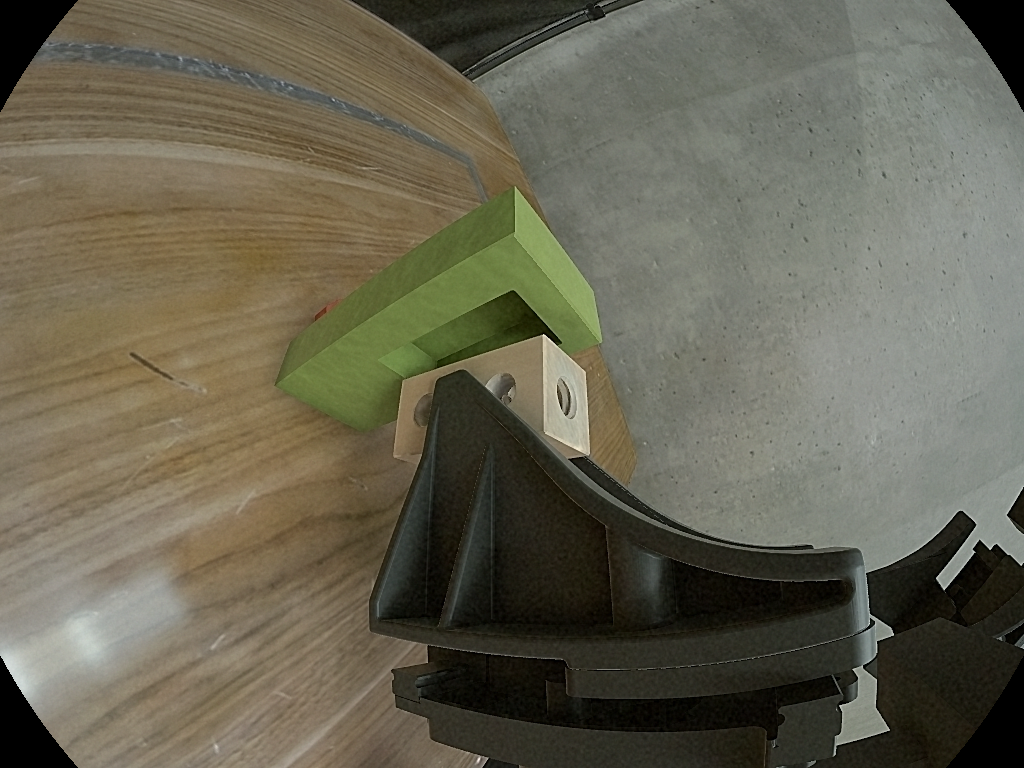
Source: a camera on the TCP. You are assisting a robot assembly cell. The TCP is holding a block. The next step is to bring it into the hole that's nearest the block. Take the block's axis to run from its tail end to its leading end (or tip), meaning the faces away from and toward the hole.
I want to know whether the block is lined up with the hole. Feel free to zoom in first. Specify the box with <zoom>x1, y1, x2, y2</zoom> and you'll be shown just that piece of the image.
<zoom>330, 80, 780, 530</zoom>
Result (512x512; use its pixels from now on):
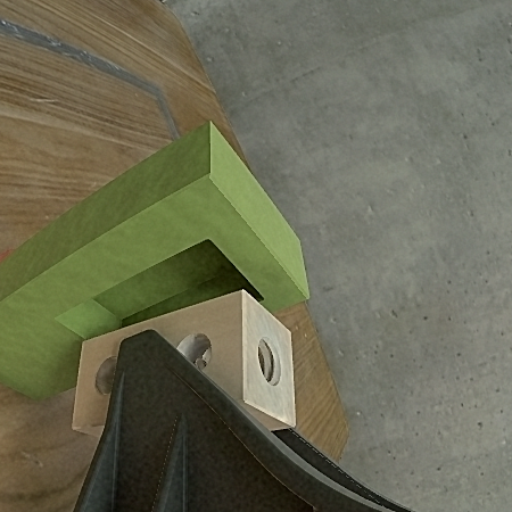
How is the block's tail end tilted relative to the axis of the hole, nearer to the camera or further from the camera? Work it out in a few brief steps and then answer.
If it were straight, the block would be seen about 56° from end-on
It's seen about 64° from end-on
Its tail end leans 64 - 56 = 8° further from the camera, so its leading end points nearer to the camera
So: further
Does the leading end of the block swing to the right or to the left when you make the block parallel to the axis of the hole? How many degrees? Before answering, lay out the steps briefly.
Leading end at x=181, y=335
10 mm back along its center line: x=180, y=365
If it were straight, that would be at x=180, y=363
The difference has a component of 0.1 px to the left
At about 3.32 px/mm, that's 0.1 / 3.32 = 0.0 mm
Its tail end leans asin(0.0 / 10) = 0° that way
So: 0°
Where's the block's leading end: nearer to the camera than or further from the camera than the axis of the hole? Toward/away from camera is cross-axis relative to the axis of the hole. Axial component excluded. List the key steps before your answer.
Leading end at x=181, y=335, hole at x=153, y=308
Gap along the axis ≈ 7.6 mm
Pushed straight in, it lands at x=182, y=316
Its miss has a component of 5.5 px further from the camera
Scale that way ≈ 1.89 px/mm
Offset = 5.5 / 1.89 = 2.9 mm
So: further
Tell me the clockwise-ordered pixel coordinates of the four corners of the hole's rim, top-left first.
x=53, y=318, x=208, y=238, x=265, y=299, x=116, y=358
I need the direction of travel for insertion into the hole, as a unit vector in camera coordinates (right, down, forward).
[0.00, -0.84, 0.54]
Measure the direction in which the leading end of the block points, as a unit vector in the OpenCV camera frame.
[0.02, -0.91, 0.41]
